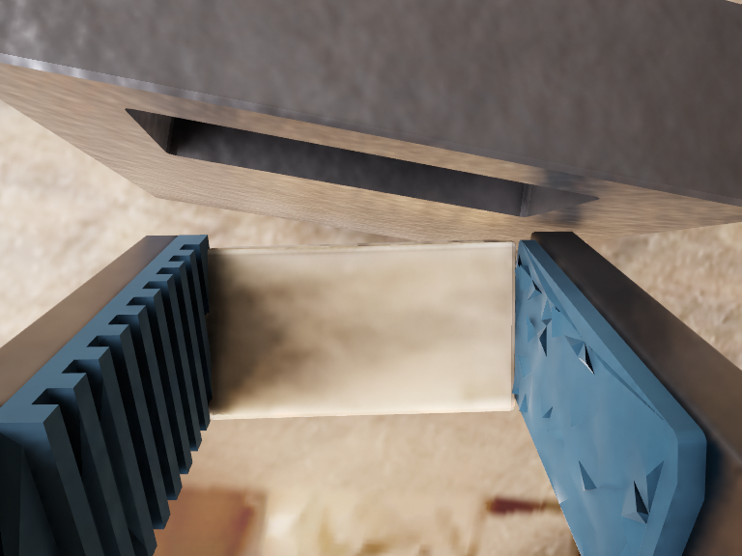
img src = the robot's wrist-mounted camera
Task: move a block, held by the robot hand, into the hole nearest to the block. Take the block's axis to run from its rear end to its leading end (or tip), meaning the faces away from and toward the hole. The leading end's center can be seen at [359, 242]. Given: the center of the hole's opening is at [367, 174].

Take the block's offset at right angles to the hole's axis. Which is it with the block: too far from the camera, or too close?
Too far from the camera, 21.5 mm.

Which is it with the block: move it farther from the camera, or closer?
Move it closer to the camera, 21.5 mm.

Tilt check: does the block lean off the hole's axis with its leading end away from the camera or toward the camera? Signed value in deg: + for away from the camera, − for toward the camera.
-6.0

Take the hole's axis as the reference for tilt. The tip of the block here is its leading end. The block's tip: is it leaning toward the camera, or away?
toward

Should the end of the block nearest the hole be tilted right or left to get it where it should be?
right

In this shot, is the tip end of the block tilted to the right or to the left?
It's tilted to the left.

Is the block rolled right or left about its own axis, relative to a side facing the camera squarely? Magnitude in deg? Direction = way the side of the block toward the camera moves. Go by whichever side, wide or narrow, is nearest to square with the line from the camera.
1.7 deg left

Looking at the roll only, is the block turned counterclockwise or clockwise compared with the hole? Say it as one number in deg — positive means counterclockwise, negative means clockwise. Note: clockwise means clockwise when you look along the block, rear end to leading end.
9.5
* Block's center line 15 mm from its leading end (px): [362, 340]
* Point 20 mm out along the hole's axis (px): [340, 353]
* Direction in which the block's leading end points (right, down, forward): [-0.03, -1.00, -0.08]
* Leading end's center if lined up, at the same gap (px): [359, 225]
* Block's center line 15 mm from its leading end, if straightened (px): [345, 341]
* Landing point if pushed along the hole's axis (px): [365, 205]
